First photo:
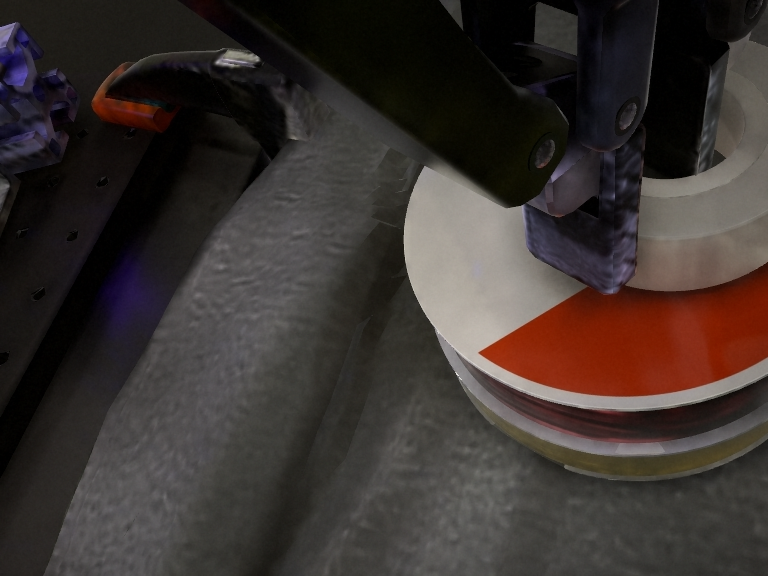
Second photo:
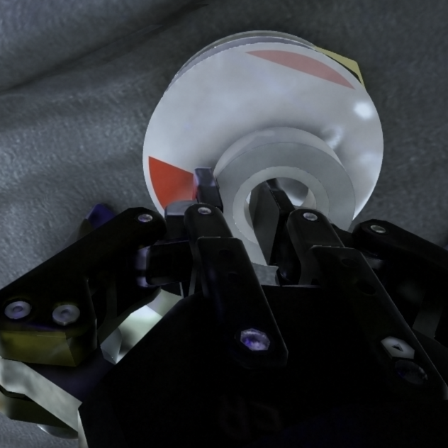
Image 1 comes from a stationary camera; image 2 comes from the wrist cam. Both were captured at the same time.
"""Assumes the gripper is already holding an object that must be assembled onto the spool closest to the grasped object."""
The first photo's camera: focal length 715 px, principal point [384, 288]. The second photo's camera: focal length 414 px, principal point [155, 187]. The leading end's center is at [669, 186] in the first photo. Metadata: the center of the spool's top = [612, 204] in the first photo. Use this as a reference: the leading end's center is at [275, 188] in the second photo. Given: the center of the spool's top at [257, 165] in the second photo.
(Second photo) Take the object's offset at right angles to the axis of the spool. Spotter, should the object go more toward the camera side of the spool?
Yes
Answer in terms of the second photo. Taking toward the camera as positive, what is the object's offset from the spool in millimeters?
-10.8 mm
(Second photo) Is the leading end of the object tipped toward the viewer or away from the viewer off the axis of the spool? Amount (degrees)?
1° away
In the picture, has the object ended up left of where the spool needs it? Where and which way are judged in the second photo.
No
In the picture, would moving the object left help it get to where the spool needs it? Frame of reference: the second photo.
Yes
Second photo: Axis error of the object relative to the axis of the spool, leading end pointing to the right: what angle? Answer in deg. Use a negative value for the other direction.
1
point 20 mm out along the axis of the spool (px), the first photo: [609, 143]
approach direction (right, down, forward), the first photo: [0.29, 0.53, 0.80]
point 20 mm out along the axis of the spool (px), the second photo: [260, 186]
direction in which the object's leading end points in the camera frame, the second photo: [0.17, -0.43, 0.89]
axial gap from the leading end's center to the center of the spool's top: 2.8 mm
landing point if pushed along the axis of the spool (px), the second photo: [274, 185]
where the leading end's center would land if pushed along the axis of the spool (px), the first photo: [668, 194]
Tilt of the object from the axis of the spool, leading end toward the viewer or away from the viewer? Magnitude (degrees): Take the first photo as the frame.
1° away
